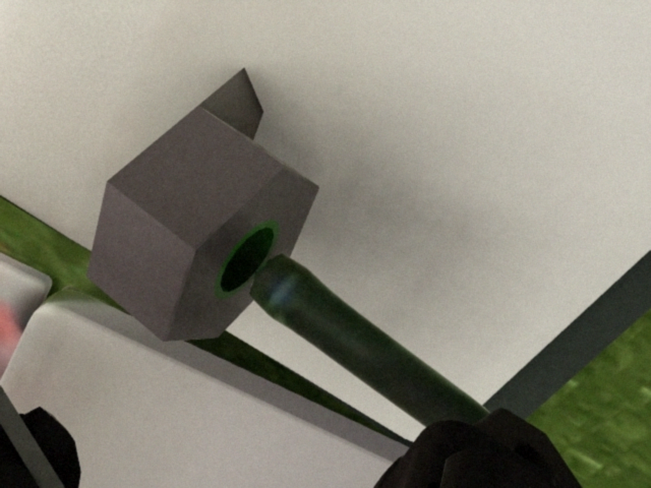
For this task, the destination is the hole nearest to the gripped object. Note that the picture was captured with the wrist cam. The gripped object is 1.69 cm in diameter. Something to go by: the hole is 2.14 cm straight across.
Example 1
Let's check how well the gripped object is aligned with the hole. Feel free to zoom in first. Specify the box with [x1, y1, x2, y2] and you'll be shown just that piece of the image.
[190, 160, 470, 440]
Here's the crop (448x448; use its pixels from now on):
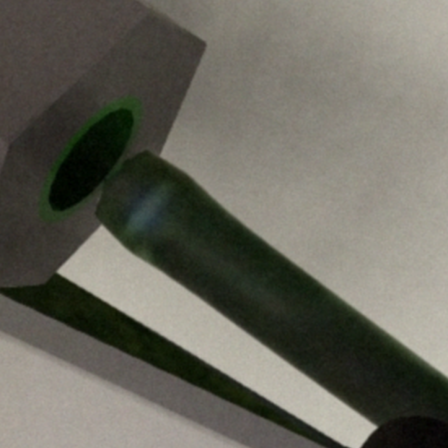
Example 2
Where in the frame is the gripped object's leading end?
(115, 179)
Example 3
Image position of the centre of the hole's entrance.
(92, 160)
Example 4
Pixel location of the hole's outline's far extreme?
(109, 173)
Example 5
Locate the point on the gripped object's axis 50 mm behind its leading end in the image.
(342, 351)
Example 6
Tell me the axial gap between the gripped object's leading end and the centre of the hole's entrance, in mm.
3 mm
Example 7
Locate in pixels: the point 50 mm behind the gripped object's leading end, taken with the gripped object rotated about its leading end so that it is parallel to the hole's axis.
(342, 352)
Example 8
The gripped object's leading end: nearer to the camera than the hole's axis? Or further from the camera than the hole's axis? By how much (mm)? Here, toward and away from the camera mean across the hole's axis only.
further, 8 mm
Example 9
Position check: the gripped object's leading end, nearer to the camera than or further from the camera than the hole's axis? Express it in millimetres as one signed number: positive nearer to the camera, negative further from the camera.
-8
